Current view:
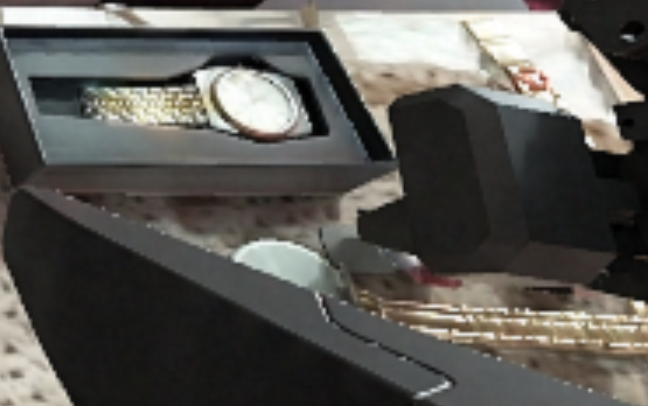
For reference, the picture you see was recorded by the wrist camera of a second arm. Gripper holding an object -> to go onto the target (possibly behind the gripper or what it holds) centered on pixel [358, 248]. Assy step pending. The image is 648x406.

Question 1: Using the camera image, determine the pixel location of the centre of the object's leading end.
(403, 249)
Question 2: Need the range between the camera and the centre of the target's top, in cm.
51.0 cm
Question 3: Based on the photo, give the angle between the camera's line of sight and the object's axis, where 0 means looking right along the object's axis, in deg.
65°
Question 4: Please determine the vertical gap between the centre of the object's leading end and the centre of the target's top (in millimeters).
14.8 mm
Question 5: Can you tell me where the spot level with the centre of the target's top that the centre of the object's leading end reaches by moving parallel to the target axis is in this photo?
(376, 259)
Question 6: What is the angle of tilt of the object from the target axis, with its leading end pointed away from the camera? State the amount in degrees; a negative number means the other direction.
-19
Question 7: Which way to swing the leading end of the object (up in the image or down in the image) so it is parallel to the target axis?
Up
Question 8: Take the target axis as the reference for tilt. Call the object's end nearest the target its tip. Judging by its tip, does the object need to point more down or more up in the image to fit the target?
up
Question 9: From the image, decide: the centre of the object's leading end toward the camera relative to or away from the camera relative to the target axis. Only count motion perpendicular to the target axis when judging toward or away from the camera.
Away
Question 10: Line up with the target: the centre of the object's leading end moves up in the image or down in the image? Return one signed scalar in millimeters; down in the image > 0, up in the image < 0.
-6.4
